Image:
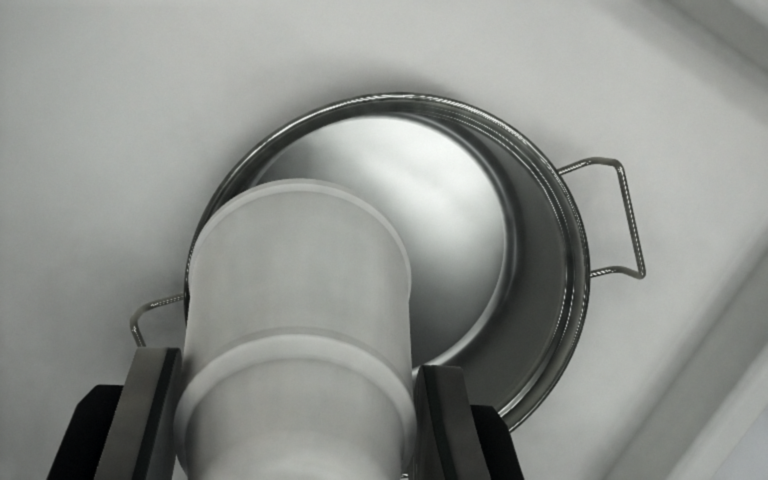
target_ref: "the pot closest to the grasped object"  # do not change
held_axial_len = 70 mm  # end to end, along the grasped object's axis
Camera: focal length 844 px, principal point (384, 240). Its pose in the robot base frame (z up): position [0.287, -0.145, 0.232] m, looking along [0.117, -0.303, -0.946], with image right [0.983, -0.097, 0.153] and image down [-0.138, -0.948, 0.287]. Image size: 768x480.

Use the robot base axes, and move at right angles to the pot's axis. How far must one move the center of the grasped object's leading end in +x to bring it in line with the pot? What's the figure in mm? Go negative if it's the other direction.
+21.8
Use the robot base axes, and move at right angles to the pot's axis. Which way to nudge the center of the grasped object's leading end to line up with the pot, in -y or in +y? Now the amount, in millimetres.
-y, 16.4 mm
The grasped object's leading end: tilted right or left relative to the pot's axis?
right
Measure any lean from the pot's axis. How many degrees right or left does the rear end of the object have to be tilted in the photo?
7.4° right.
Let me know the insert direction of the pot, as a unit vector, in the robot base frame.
[0.00, 0.00, -1.00]
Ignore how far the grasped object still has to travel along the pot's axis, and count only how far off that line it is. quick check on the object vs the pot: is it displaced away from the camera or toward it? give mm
toward the camera, 20.4 mm
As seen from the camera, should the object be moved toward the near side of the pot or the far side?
far
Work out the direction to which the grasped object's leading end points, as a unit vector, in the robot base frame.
[0.10, 0.17, -0.98]
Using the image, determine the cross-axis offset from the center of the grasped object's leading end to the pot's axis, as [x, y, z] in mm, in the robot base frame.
[21.8, -16.4, 0.0]
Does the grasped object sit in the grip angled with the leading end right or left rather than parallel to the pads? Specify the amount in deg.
left, 0.2°
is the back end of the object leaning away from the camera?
yes
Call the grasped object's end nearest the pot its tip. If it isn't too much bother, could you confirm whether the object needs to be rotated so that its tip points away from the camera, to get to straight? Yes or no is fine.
Yes
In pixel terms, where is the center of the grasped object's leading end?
(301, 278)
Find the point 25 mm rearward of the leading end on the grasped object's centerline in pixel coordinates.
(299, 345)
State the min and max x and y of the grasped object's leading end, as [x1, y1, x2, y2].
[190, 177, 409, 367]
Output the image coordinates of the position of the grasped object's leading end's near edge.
(263, 182)
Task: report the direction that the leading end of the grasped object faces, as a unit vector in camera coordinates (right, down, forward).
[-0.07, -0.46, 0.89]
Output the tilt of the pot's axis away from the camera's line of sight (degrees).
22.9°
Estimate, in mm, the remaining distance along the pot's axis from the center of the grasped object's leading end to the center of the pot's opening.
20.8 mm
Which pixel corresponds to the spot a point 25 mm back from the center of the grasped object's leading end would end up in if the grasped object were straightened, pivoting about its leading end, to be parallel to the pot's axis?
(309, 323)
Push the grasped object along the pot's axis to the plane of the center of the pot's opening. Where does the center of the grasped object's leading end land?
(295, 248)
